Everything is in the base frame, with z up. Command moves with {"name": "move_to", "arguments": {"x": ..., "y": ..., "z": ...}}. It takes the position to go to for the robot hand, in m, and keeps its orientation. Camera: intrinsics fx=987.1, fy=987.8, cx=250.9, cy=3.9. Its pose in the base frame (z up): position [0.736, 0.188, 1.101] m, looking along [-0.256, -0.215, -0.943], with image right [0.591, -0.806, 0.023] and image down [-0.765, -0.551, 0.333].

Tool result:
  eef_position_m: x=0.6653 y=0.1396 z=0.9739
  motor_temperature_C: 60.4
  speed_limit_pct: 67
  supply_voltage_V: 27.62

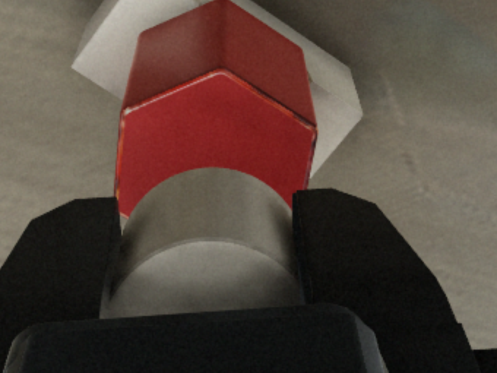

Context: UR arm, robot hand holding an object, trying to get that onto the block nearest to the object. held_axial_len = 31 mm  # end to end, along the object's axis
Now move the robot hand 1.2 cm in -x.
{"name": "move_to", "arguments": {"x": 0.6533, "y": 0.1396, "z": 0.9739}}

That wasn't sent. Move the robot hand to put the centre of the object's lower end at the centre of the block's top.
{"name": "move_to", "arguments": {"x": 0.6630, "y": 0.1380, "z": 0.9420}}

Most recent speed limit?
67%
